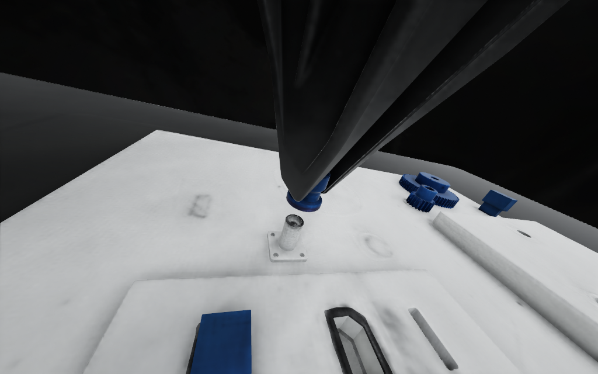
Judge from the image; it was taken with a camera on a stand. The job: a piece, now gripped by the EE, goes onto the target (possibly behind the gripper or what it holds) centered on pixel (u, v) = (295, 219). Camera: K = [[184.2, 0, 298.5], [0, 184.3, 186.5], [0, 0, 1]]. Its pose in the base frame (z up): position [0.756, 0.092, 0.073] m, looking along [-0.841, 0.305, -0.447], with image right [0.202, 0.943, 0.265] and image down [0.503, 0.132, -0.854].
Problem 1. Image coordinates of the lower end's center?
(303, 201)

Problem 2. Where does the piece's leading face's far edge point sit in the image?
(305, 193)

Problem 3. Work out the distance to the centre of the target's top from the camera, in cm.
8.3 cm

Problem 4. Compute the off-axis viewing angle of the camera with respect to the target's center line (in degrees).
53

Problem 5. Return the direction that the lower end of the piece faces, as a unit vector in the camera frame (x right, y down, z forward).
[-0.25, 0.85, 0.46]

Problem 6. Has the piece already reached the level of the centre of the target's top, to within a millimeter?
no

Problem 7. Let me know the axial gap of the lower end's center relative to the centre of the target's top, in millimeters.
11.1

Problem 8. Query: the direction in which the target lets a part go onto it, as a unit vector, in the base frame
[0.00, 0.00, -1.00]

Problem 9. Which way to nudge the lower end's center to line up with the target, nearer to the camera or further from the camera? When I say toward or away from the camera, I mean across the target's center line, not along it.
further

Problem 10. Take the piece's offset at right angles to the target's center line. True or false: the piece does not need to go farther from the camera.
False

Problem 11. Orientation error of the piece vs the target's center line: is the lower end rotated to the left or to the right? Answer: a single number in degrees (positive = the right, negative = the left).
1

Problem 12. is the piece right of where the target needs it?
yes

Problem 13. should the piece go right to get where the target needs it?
no

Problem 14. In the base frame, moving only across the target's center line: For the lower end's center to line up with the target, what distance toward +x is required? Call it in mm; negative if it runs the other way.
-1.8

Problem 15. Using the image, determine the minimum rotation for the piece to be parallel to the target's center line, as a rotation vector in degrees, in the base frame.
[-1, -1, 0]

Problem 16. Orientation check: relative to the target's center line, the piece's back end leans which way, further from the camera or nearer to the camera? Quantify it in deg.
1° nearer
